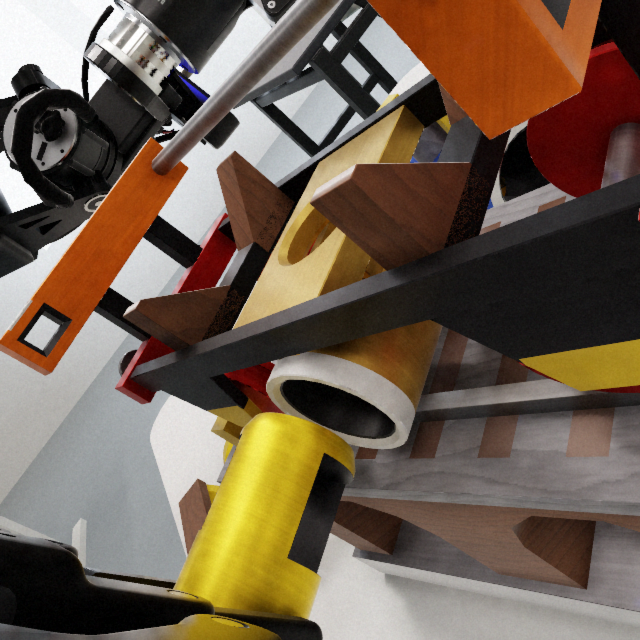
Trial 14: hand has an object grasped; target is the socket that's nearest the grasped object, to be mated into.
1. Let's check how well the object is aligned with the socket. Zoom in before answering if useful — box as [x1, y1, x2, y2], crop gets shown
[100, 260, 480, 640]
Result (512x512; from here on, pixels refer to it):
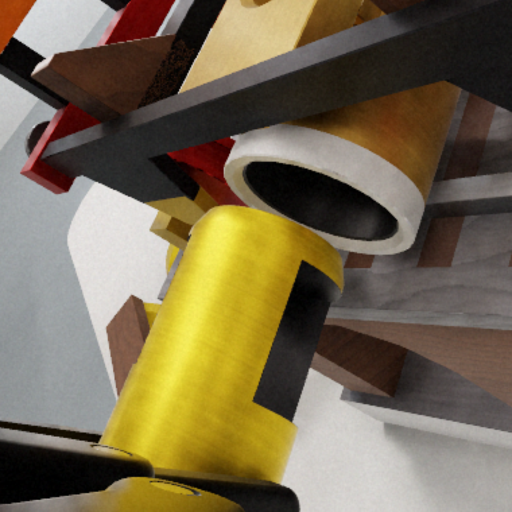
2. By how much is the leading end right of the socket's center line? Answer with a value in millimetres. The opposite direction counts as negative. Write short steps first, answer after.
Leading end at (274, 238), socket at (315, 206)
Gap along the axis ≈ 8.7 mm
Pushed straight in, it lands at (289, 199)
Its miss has a component of 27.2 px left
Scale that way ≈ 4.92 px/mm
Offset = 27.2 / 4.92 = 5.5 mm
So: -5.5
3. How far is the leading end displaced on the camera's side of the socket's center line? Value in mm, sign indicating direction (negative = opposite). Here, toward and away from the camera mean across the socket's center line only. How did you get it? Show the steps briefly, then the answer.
Leading end at (274, 238), socket at (315, 206)
Gap along the axis ≈ 8.7 mm
Pushed straight in, it lands at (289, 199)
Its miss has a component of 3.2 px away from the camera
Scale that way ≈ 1.66 px/mm
Offset = 3.2 / 1.66 = 1.9 mm
So: -1.9
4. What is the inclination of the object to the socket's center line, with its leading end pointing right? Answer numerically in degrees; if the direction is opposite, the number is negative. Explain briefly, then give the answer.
Leading end at (274, 238)
30 mm back along its center line: (218, 389)
If it were straight, that would be at (216, 388)
The difference has a component of 2.0 px right
At about 5.51 px/mm, that's 2.0 / 5.51 = 0.4 mm
Its rear end leans asin(0.4 / 30) = 1° that way, so its leading end points left
So: -1
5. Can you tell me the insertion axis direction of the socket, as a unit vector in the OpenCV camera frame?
[0.34, -0.82, 0.46]
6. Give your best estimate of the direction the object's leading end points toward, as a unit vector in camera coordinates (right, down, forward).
[0.33, -0.81, 0.48]
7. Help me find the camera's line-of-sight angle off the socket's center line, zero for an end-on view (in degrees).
70
